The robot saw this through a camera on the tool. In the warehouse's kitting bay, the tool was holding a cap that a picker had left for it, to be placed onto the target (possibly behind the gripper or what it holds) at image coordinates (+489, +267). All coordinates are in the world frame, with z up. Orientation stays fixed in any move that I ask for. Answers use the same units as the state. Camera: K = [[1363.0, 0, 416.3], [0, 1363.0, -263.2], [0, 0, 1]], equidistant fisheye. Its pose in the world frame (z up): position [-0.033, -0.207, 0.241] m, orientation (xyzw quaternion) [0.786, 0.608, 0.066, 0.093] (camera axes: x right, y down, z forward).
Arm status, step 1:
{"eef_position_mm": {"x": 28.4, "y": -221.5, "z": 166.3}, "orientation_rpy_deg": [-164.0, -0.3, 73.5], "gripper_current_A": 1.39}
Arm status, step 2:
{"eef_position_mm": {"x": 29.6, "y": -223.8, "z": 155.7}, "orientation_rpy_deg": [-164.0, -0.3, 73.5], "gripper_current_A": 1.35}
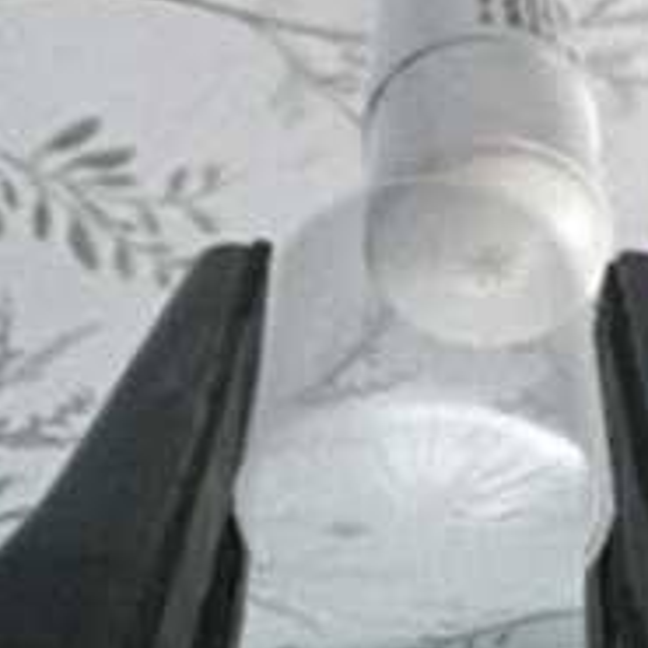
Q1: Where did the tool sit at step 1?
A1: {"x": 28.4, "y": -221.5, "z": 166.3}
